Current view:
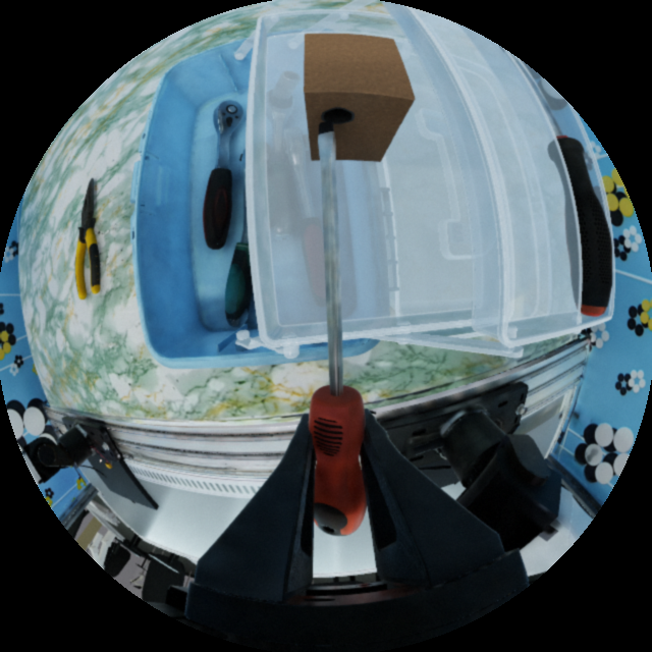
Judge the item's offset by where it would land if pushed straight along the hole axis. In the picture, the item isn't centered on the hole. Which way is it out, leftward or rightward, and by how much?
Leftward, 4.5 mm

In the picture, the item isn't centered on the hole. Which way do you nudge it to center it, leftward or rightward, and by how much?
Rightward, 4.5 mm

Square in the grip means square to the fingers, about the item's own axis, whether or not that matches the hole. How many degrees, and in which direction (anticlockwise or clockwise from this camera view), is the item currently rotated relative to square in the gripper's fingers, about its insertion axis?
24.6°, anticlockwise
